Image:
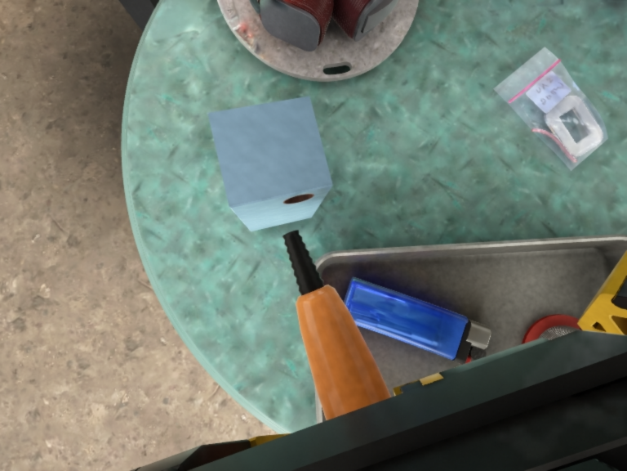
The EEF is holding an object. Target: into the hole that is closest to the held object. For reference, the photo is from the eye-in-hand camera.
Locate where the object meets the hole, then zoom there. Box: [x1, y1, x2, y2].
[170, 180, 340, 350]
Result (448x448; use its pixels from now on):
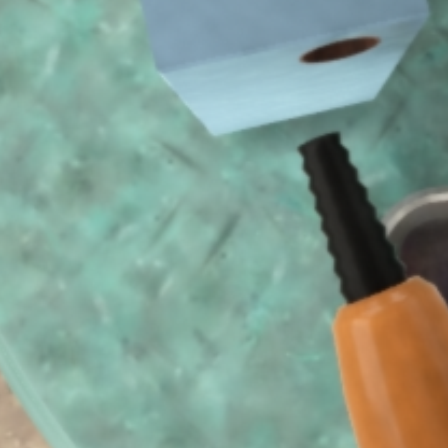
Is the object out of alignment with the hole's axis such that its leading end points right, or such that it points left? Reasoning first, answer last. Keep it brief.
Leading end at [317, 138]
30 mm back along its center line: [394, 336]
If it were straight, that would be at [367, 343]
The difference has a component of 28.2 px right
At about 7.17 px/mm, that's 28.2 / 7.17 = 3.9 mm
Its rear end leans asin(3.9 / 30) = 7° that way, so its leading end points left
Final answer: left
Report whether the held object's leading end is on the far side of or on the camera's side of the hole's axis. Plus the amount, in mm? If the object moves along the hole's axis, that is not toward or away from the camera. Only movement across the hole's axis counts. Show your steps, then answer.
Leading end at [317, 138], hole at [340, 50]
Gap along the axis ≈ 12.2 mm
Pushed straight in, it lands at [297, 57]
Its miss has a component of 3.1 px towards the camera
Scale that way ≈ 1.49 px/mm
Offset = 3.1 / 1.49 = 2.1 mm
Final answer: 2.1 mm to the camera's side
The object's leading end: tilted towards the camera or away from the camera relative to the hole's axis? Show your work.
If it were straight, the object would be seen about 84° from end-on
It's seen about 79° from end-on
Its rear end leans 84 - 79 = 5° towards the camera, so its leading end points away from the camera
Final answer: away
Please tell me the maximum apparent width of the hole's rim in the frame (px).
77
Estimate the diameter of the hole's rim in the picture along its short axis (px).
17
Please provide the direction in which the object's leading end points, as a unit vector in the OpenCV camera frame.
[-0.37, -0.92, 0.15]
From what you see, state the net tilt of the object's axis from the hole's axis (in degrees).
9
